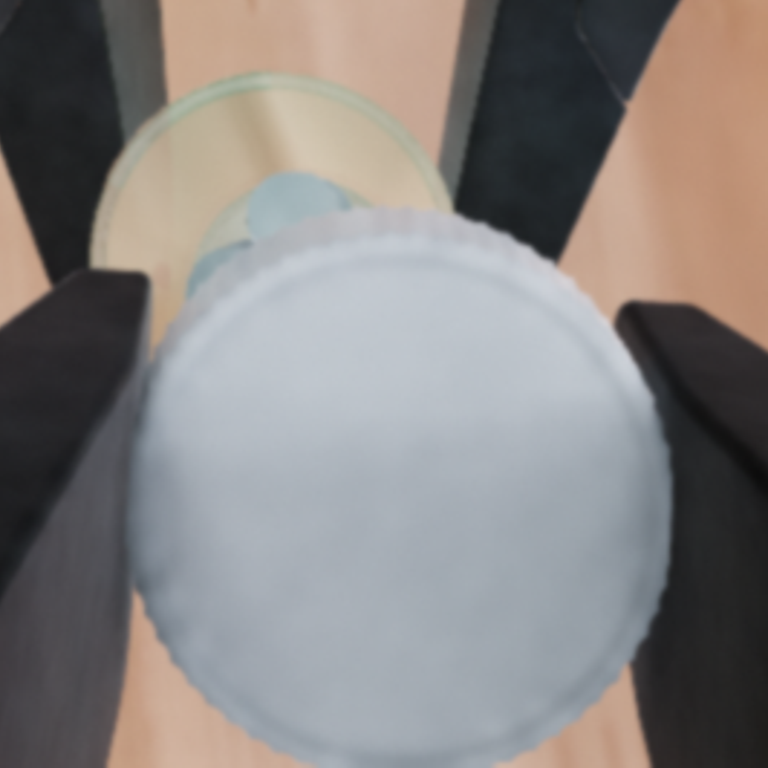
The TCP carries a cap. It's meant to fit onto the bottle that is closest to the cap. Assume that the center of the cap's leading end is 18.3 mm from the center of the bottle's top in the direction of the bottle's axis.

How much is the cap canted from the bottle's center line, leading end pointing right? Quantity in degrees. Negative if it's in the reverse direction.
-2.0

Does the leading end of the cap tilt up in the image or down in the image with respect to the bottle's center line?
Up

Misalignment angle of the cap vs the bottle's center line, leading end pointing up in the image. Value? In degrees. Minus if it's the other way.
16.1

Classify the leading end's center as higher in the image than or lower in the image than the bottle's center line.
Lower

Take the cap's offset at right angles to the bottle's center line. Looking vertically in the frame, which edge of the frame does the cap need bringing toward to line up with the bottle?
The top edge

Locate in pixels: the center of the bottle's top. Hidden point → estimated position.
[273, 257]

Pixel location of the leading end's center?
[388, 464]

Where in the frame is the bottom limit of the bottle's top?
[276, 454]

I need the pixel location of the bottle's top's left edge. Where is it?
[87, 258]

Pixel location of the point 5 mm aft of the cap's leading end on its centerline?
[395, 499]

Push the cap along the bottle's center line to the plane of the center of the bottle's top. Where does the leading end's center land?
[381, 450]

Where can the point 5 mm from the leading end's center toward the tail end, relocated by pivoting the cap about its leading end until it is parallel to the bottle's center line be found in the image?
[391, 468]

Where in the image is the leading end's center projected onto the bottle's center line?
[262, 237]

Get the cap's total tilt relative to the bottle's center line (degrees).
16.2 degrees
